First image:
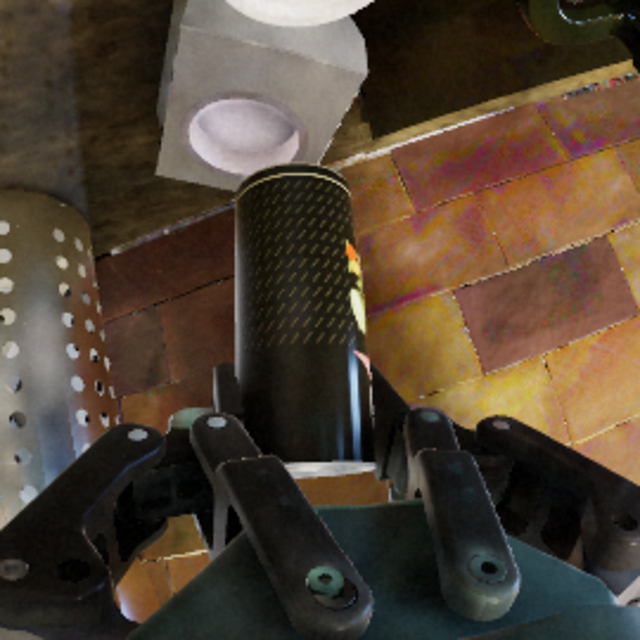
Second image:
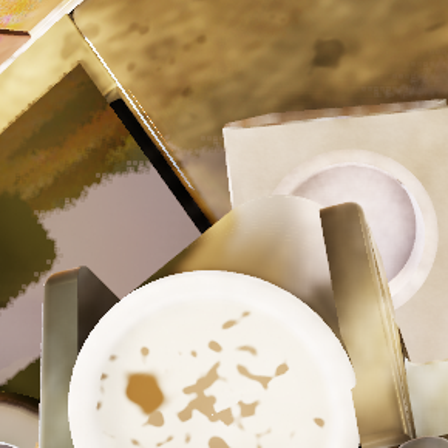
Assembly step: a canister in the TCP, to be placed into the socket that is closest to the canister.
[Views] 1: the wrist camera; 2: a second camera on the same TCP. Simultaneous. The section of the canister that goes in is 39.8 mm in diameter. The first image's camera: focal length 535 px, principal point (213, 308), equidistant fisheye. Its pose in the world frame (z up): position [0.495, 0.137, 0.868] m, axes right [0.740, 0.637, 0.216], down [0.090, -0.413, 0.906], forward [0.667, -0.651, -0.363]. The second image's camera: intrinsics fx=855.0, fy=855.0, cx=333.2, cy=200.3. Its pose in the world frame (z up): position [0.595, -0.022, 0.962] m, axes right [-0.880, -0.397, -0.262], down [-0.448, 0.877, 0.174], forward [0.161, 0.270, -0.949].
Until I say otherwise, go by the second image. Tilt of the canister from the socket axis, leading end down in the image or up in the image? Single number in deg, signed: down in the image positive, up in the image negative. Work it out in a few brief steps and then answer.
Leading end at (282, 275)
50 mm back along its center line: (251, 332)
If it were straight, that would be at (289, 339)
The difference has a component of 7.1 px up in the image
At about 5.31 px/mm, that's 7.1 / 5.31 = 1.3 mm
Its back end leans asin(1.3 / 50) = 1° that way, so its leading end points down in the image
=> 1
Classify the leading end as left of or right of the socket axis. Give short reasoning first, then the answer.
Leading end at (282, 275), socket at (350, 237)
Gap along the axis ≈ 23.4 mm
Pushed straight in, it lands at (280, 255)
Its miss has a component of 69.7 px left
Scale that way ≈ 3.74 px/mm
Offset = 69.7 / 3.74 = 18.6 mm
=> left
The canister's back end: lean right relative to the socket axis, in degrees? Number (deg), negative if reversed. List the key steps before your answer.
Leading end at (282, 275)
50 mm back along its center line: (251, 332)
If it were straight, that would be at (289, 339)
The difference has a component of 37.6 px left
At about 5.52 px/mm, that's 37.6 / 5.52 = 6.8 mm
Its back end leans asin(6.8 / 50) = 8° that way, so its leading end points right
=> -8
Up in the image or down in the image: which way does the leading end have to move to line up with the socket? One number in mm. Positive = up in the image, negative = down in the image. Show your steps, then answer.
Leading end at (282, 275), socket at (350, 237)
Gap along the axis ≈ 23.4 mm
Pushed straight in, it lands at (280, 255)
Its miss has a component of 16.9 px down in the image
Scale that way ≈ 3.67 px/mm
Offset = 16.9 / 3.67 = 4.6 mm
=> 4.6
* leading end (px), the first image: (292, 196)
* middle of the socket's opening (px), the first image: (243, 139)
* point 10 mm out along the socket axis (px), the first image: (241, 159)
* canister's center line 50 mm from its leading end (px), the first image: (303, 334)
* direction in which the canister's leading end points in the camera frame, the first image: [0.00, -0.93, 0.37]
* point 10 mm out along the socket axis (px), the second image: (354, 244)
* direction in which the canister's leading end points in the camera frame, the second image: [0.05, -0.12, 0.99]
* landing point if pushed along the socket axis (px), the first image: (295, 146)
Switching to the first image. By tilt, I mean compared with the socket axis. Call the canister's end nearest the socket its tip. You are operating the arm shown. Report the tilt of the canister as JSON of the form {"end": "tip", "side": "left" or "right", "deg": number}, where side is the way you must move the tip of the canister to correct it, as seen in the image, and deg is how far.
{"end": "tip", "side": "right", "deg": 7}
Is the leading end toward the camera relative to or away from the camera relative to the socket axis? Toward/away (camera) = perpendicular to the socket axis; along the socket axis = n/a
away
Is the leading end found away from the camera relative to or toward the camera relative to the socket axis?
away
